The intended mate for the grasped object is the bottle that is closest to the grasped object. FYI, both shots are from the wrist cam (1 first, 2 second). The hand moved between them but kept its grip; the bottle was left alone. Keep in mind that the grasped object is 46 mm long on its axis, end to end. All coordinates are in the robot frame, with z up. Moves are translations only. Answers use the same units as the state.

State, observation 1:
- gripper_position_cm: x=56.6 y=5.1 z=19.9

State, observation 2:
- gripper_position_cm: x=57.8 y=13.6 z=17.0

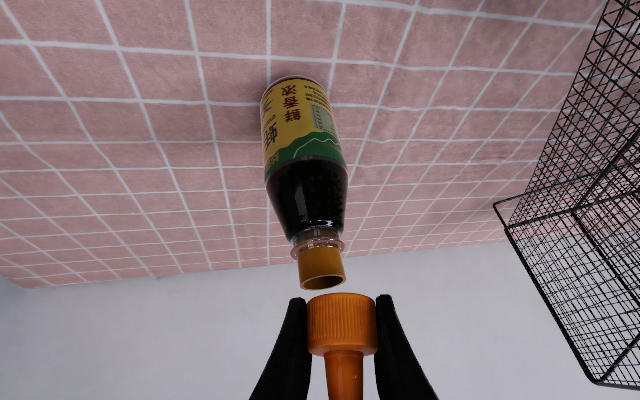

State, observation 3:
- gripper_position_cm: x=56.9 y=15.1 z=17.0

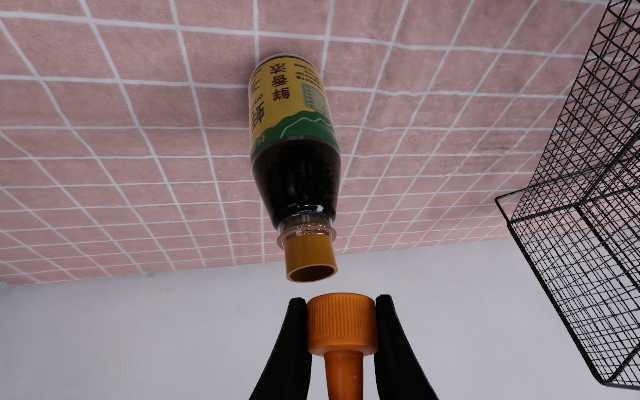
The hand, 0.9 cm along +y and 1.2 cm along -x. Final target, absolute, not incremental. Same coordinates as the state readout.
x=55.7 y=16.0 z=17.0
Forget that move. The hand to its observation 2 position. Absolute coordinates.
x=57.8 y=13.6 z=17.0
